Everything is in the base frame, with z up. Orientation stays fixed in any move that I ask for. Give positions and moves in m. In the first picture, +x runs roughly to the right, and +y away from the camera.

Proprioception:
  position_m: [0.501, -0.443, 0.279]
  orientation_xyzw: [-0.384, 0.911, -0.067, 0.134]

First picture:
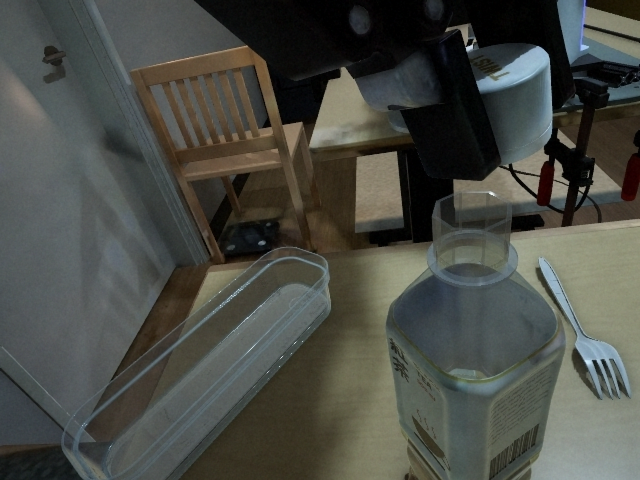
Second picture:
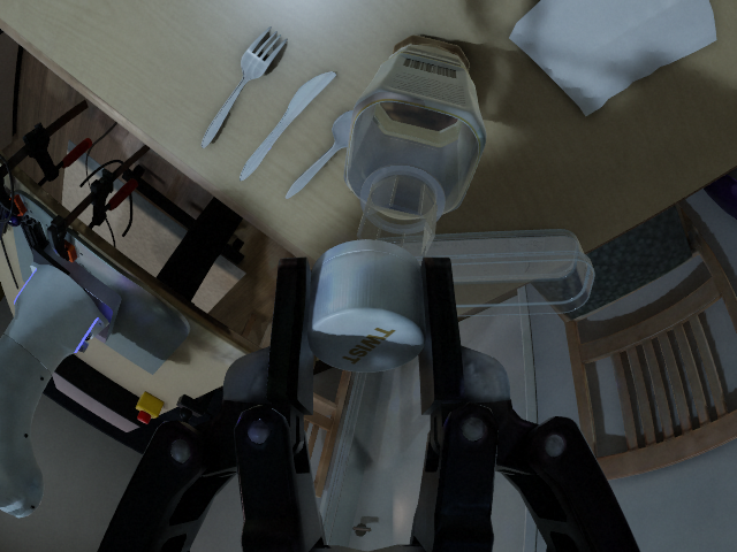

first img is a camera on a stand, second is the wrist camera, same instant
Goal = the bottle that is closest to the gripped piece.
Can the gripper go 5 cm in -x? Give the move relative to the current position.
[-0.050, 0.000, 0.000]
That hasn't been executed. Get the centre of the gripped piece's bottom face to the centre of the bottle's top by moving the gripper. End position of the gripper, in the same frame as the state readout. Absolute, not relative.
[0.495, -0.444, 0.254]
